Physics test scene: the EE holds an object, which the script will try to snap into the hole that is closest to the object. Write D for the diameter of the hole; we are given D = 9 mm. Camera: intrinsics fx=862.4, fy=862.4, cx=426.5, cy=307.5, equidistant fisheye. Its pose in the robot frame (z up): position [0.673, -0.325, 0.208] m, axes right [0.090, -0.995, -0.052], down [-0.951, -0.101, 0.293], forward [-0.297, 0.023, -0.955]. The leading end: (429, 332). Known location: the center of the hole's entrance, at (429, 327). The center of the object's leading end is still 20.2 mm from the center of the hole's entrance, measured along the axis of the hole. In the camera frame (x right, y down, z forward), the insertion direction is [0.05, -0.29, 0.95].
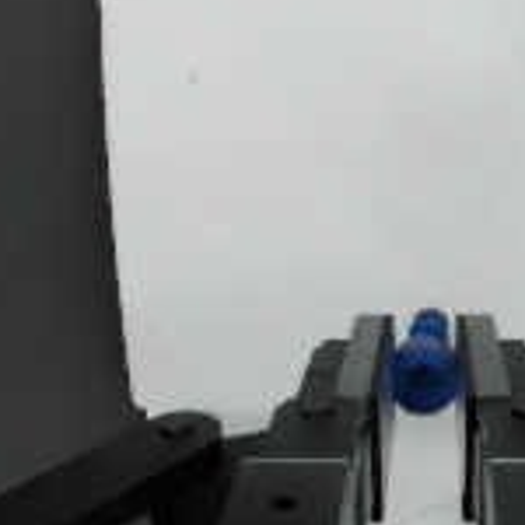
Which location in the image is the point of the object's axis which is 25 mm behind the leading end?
(424, 376)
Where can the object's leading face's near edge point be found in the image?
(432, 313)
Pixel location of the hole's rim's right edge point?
(449, 330)
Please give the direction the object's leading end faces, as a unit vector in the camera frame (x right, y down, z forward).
[0.04, -0.28, 0.96]
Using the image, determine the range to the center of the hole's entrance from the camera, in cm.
19.8 cm
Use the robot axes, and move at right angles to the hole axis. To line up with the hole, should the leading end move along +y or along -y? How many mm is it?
+y, 0.4 mm
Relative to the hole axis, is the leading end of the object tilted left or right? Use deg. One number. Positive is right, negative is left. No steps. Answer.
-0.5
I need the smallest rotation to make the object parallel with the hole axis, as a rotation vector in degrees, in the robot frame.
[-1, -1, 0]
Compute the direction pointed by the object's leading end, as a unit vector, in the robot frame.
[-0.01, 0.01, -1.00]
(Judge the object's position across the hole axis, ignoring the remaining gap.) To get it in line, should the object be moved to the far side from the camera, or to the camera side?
To the far side from the camera, 5.7 mm.
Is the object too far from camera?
No
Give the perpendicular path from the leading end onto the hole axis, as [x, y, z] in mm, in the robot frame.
[-5.7, 0.4, 0.0]
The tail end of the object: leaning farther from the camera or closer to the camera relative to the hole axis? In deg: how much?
closer, 0.7°
